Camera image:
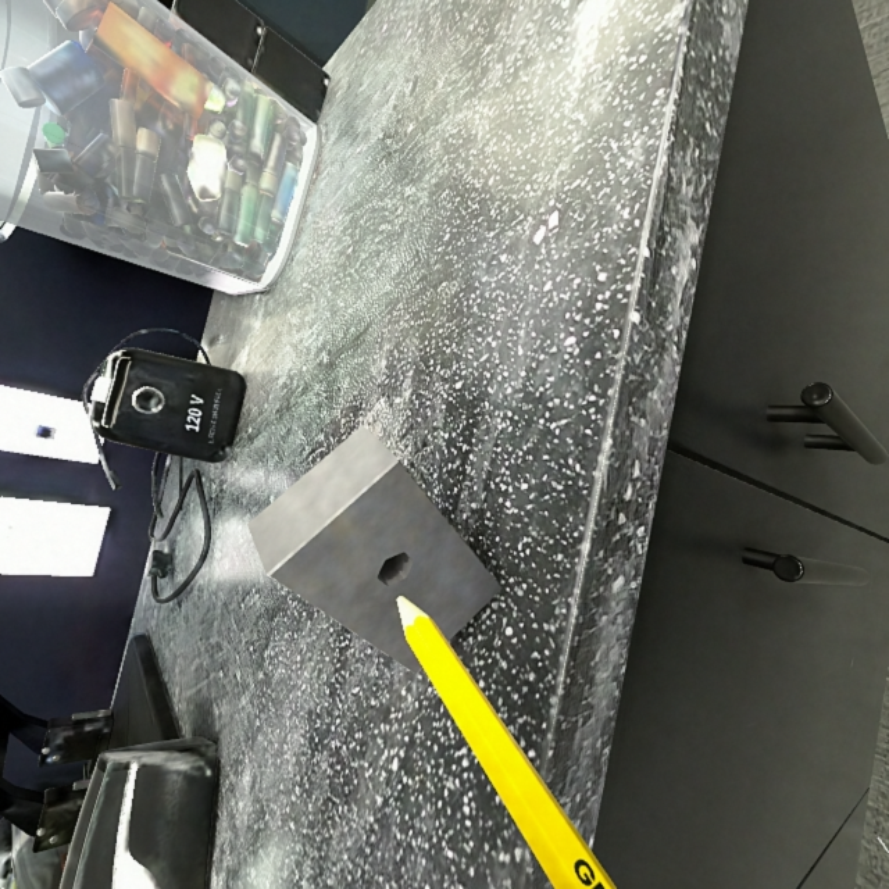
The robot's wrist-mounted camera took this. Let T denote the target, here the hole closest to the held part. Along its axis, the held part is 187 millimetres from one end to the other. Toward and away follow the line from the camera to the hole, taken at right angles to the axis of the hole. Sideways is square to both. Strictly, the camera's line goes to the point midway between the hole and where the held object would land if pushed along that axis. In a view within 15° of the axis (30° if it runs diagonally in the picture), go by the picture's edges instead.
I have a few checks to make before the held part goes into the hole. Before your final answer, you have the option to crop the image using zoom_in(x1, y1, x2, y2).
zoom_in(310, 520, 480, 690)
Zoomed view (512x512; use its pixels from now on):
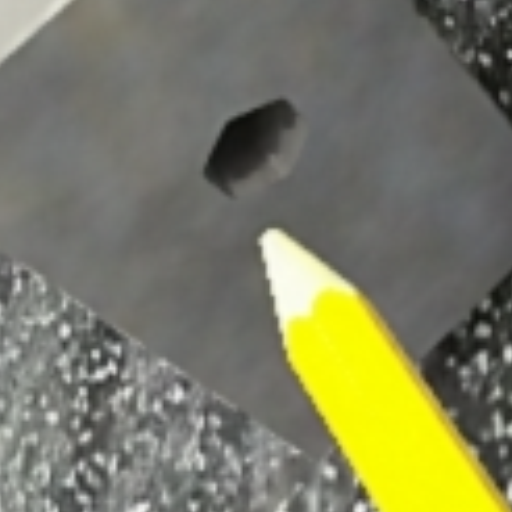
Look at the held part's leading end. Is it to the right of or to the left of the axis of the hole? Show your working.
Leading end at (269, 234), hole at (258, 149)
Gap along the axis ≈ 10.7 mm
Pushed straight in, it lands at (214, 155)
Its miss has a component of 39.2 px to the left
Scale that way ≈ 11.6 px/mm
Offset = 39.2 / 11.6 = 3.4 mm
=> left
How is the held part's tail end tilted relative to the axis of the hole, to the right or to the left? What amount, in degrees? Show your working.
Leading end at (269, 234)
20 mm back along its center line: (387, 419)
If it were straight, that would be at (394, 416)
The difference has a component of 7.4 px to the left
At about 14.52 px/mm, that's 7.4 / 14.52 = 0.5 mm
Its tail end leans asin(0.5 / 20) = 1° that way, so its leading end points to the right
=> 1° left
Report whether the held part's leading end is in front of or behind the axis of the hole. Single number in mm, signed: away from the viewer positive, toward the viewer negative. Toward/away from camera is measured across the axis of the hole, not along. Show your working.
Leading end at (269, 234), hole at (258, 149)
Gap along the axis ≈ 10.7 mm
Pushed straight in, it lands at (214, 155)
Its miss has a component of 20.8 px toward the viewer
Scale that way ≈ 7.67 px/mm
Offset = 20.8 / 7.67 = 2.7 mm
=> -2.7
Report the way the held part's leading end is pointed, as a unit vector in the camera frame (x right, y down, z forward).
[-0.50, -0.41, 0.76]
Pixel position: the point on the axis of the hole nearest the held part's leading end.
(314, 226)
